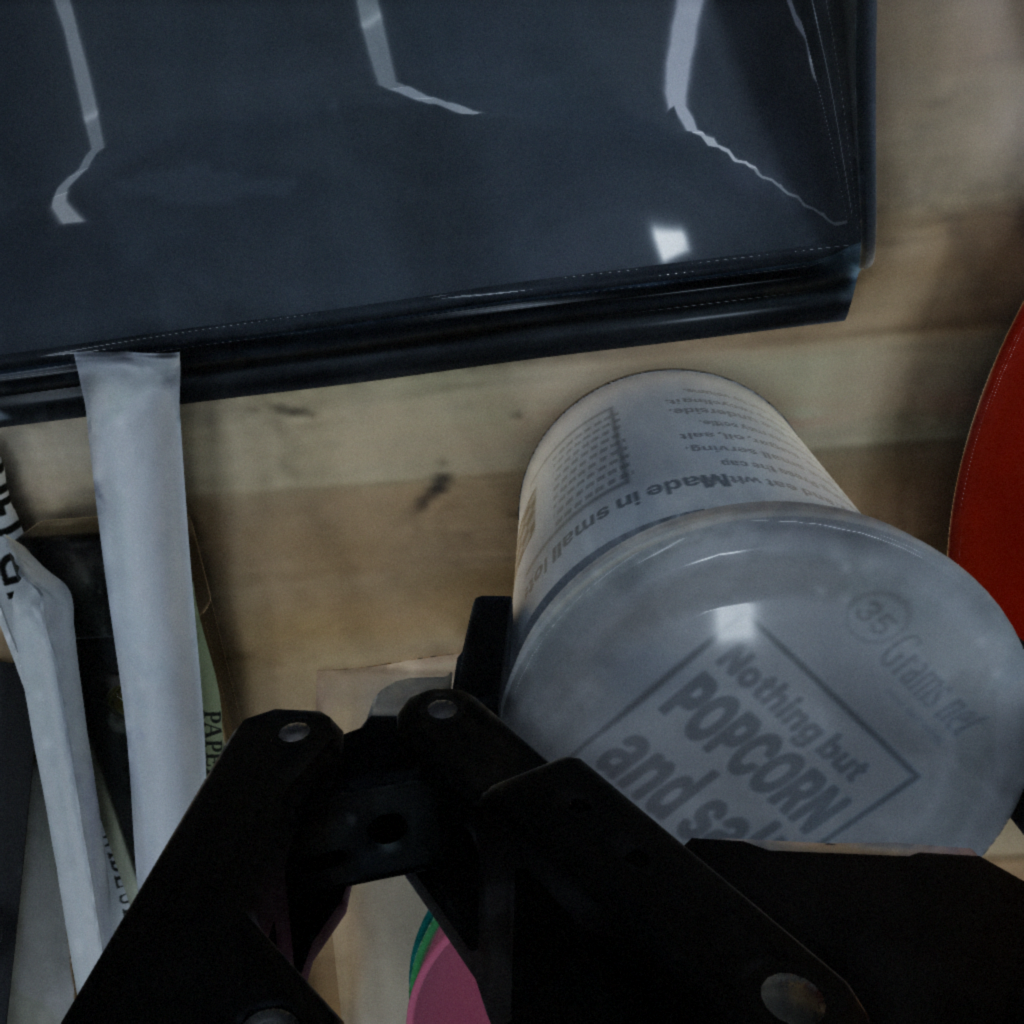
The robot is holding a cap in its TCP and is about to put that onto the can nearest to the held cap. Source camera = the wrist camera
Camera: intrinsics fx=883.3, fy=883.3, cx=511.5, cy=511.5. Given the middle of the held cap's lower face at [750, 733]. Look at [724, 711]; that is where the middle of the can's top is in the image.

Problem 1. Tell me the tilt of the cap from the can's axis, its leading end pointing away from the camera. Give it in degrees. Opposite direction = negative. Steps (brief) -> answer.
If it were straight, the cap would be seen about 38° from end-on
It's seen about 37° from end-on
Its rear end leans 38 - 37 = 1° toward the camera, so its leading end points away from the camera
=> 1
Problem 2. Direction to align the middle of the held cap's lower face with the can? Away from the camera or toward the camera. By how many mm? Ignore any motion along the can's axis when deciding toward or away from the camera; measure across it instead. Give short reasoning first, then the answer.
Leading end at [750, 733], can at [724, 711]
Gap along the axis ≈ 11.3 mm
Pushed straight on, it lands at [737, 691]
Its miss has a component of 16.1 px toward the camera
Scale that way ≈ 5.02 px/mm
Offset = 16.1 / 5.02 = 3.2 mm
=> 3.2 mm away
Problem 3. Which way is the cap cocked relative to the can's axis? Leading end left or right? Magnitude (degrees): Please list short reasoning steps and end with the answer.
Leading end at [750, 733]
10 mm back along its center line: [765, 775]
If it were straight, that would be at [764, 776]
The difference has a component of 1.0 px right
At about 7.09 px/mm, that's 1.0 / 7.09 = 0.1 mm
Its rear end leans asin(0.1 / 10) = 1° that way, so its leading end points left
=> 1° left
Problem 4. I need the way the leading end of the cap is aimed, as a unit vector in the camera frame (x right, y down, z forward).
[0.04, -0.37, 0.93]
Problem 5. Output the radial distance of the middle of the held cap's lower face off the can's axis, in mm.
4.4
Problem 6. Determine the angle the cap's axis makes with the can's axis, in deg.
1
